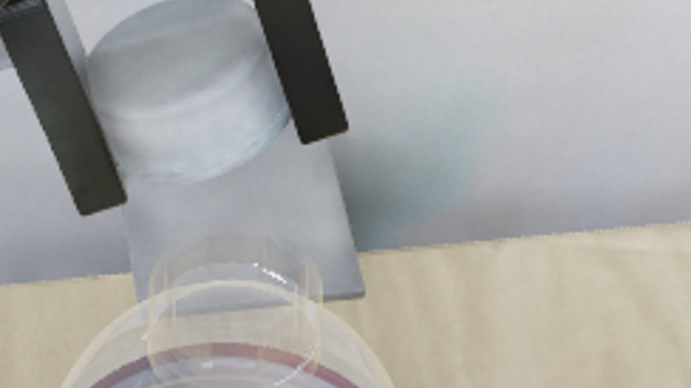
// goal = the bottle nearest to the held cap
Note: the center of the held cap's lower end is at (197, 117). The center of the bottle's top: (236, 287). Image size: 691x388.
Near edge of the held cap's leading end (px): (190, 184)
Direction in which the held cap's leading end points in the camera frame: [0.29, 0.70, 0.65]
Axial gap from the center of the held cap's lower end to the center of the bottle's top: 21.1 mm
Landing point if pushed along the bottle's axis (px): (195, 219)
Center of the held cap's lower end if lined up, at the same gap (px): (240, 186)
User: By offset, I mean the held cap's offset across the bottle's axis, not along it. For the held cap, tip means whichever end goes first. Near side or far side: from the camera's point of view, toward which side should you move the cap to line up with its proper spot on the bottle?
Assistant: Near side
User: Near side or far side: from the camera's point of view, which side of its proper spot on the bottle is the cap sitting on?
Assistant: Far side
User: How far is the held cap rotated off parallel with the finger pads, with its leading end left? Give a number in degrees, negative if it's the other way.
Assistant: -1
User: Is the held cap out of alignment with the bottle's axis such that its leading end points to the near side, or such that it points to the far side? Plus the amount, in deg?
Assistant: 7 degrees to the near side
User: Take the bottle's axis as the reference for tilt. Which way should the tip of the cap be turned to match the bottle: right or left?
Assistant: Left
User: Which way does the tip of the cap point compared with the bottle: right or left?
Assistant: Right
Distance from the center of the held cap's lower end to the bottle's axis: 14.6 mm
